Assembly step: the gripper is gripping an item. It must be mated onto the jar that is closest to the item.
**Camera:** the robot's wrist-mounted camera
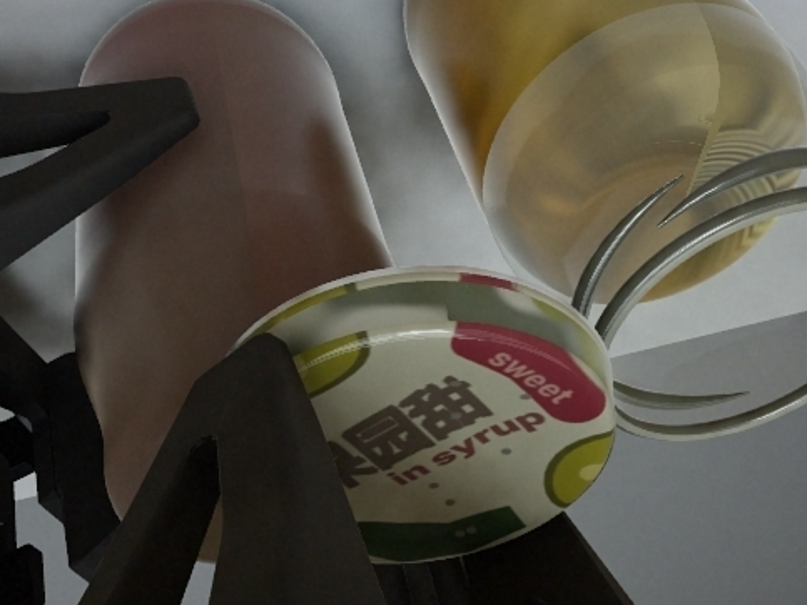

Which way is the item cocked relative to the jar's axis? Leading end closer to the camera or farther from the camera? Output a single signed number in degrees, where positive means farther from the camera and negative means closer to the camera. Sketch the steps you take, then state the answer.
Leading end at (409, 411)
10 mm back along its center line: (416, 466)
If it were straight, that would be at (425, 465)
The difference has a component of 0.3 px farther from the camera
At about 4.17 px/mm, that's 0.3 / 4.17 = 0.1 mm
Its tail end leans asin(0.1 / 10) = 1° that way, so its leading end points closer to the camera
Answer: -1

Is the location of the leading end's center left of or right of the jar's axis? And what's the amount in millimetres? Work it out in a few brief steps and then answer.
Leading end at (409, 411), jar at (269, 490)
Gap along the axis ≈ 7.6 mm
Pushed straight on, it lands at (398, 373)
Its miss has a component of 150.6 px right
Scale that way ≈ 6.26 px/mm
Offset = 150.6 / 6.26 = 24.1 mm
Answer: Right, 24.1 mm

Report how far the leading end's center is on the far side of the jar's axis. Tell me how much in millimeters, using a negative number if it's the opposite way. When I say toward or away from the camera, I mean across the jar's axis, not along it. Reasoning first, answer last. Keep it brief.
Leading end at (409, 411), jar at (269, 490)
Gap along the axis ≈ 7.6 mm
Pushed straight on, it lands at (398, 373)
Its miss has a component of 86.4 px closer to the camera
Scale that way ≈ 3.86 px/mm
Offset = 86.4 / 3.86 = 22.4 mm
Answer: -22.4

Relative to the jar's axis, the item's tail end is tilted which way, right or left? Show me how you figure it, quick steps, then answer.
Leading end at (409, 411)
10 mm back along its center line: (416, 466)
If it were straight, that would be at (425, 465)
The difference has a component of 8.6 px left
At about 7.14 px/mm, that's 8.6 / 7.14 = 1.2 mm
Its tail end leans asin(1.2 / 10) = 7° that way, so its leading end points right
Answer: Left
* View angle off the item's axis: 52°
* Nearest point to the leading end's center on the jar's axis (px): (275, 528)
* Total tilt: 7°
